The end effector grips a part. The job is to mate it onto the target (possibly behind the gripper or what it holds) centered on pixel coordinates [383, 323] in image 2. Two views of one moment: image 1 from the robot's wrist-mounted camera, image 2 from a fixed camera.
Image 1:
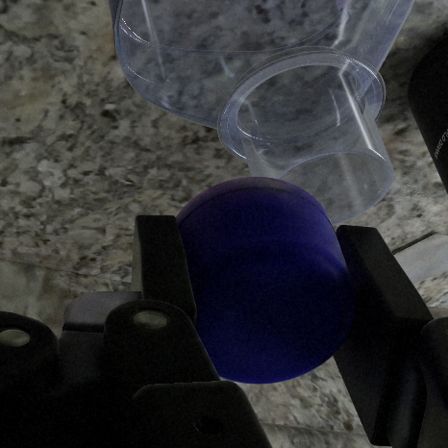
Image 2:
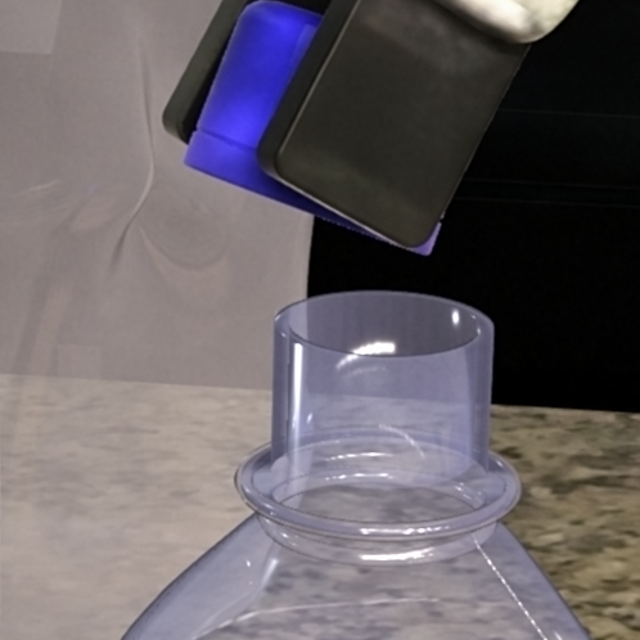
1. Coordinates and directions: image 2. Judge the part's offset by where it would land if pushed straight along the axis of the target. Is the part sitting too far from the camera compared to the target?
Yes
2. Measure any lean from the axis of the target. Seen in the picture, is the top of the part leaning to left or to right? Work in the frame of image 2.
right
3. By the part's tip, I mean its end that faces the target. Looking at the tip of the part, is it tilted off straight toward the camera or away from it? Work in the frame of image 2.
Toward
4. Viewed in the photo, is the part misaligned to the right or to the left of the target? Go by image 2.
Left
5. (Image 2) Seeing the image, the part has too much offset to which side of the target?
The left
